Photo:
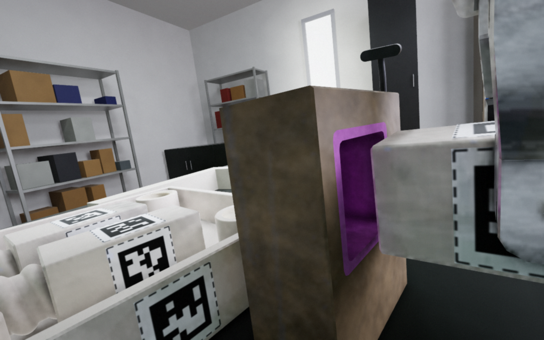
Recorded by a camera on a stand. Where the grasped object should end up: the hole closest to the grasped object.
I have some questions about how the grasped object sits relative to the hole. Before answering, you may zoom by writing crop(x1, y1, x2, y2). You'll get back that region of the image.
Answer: crop(290, 90, 510, 310)
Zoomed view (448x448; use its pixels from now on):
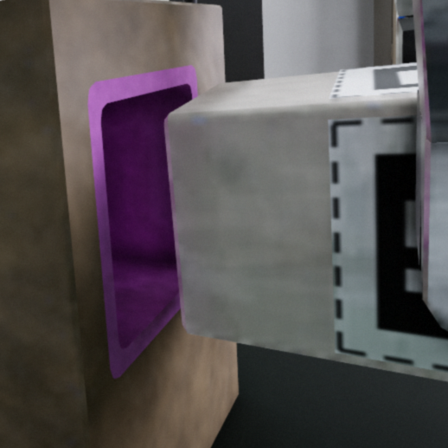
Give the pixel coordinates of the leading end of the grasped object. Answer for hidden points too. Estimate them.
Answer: (200, 195)
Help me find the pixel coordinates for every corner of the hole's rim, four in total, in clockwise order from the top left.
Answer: (99, 105), (191, 82), (201, 268), (119, 355)
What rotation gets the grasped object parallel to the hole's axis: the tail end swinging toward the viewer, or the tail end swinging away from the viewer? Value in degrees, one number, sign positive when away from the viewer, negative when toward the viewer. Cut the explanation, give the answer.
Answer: -4
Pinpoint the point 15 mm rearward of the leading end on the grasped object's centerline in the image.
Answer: (321, 198)
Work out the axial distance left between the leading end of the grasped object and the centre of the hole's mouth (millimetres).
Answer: 4.3
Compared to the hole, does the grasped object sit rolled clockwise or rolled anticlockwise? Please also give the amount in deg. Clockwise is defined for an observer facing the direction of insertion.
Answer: 3° anticlockwise
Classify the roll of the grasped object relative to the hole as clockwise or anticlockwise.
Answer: anticlockwise
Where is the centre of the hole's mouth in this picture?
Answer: (159, 202)
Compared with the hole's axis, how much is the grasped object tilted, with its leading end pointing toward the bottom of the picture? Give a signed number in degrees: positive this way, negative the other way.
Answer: 2
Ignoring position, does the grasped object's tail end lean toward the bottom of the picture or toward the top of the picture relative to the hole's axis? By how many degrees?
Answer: 2° up
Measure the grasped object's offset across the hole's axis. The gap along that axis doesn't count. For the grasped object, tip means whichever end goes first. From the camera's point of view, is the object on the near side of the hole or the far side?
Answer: The far side.
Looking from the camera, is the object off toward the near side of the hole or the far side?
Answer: Far side
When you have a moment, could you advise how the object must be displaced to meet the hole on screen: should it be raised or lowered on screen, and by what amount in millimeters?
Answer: Lowered, 1.4 mm
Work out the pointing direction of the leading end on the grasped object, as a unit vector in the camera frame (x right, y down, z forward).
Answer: [-0.78, 0.01, 0.62]
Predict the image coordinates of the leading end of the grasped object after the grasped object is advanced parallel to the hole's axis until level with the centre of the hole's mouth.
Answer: (171, 193)
